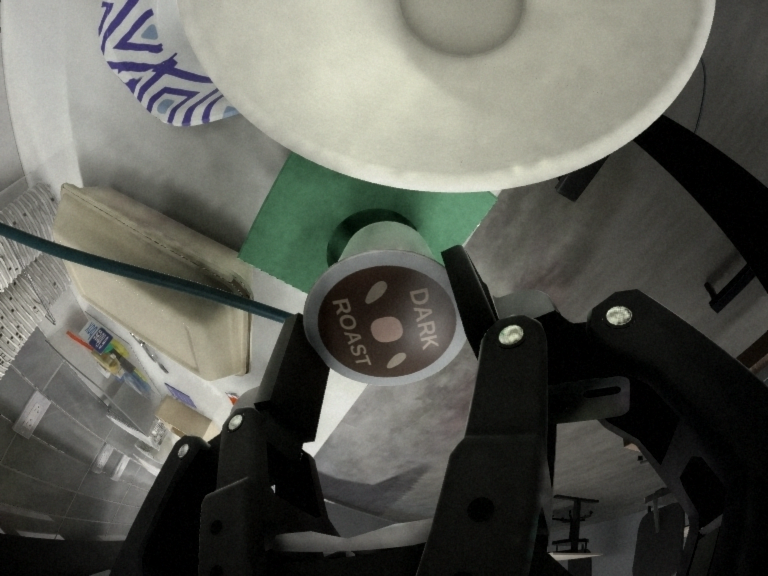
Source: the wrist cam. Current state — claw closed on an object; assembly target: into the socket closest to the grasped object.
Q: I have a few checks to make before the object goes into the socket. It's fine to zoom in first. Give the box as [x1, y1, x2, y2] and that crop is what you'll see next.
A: [270, 190, 480, 400]
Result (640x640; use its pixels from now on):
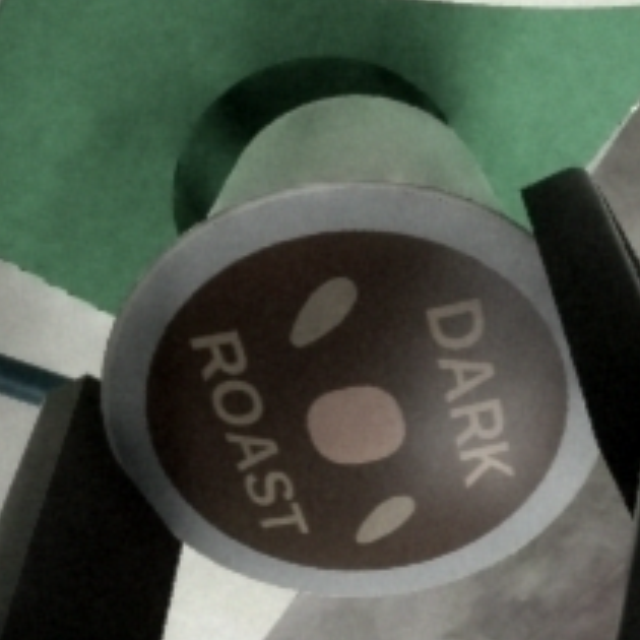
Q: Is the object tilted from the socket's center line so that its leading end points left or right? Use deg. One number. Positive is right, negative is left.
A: 6
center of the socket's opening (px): (320, 199)
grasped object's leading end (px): (356, 222)
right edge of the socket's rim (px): (466, 170)
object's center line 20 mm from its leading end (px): (355, 296)
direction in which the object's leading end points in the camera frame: [0.01, -0.51, 0.86]
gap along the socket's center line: 8 mm
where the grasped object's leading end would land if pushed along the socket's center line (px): (350, 197)
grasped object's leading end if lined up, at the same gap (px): (324, 224)
